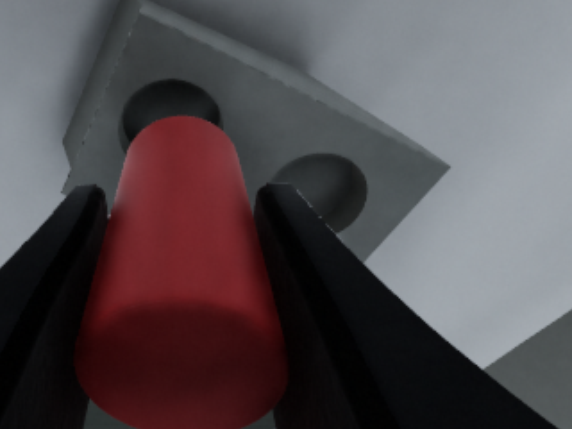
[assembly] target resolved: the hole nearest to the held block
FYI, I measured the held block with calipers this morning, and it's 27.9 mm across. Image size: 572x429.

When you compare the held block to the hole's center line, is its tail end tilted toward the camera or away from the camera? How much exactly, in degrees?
2 deg away
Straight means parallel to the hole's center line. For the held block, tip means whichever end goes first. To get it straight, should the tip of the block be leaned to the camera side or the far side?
Lean it 2° to the far side.
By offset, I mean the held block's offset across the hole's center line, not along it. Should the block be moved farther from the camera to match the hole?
No
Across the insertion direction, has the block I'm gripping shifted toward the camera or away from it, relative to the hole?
It has shifted away from the camera.
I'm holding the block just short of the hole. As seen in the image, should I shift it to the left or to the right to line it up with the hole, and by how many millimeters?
To the left, 3 mm
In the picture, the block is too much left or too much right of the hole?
Too much right
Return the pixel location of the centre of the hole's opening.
(170, 131)
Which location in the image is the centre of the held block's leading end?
(181, 167)
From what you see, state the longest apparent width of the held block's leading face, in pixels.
113
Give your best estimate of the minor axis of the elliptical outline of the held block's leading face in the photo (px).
100
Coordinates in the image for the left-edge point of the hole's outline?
(118, 133)
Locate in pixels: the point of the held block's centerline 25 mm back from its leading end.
(180, 226)
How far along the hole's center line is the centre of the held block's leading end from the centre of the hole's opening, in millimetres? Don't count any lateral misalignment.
15 mm
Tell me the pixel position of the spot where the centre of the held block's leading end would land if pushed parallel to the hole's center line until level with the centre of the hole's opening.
(180, 145)
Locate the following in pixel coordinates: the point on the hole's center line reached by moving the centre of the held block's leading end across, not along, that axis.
(169, 152)
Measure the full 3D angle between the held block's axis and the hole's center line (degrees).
3
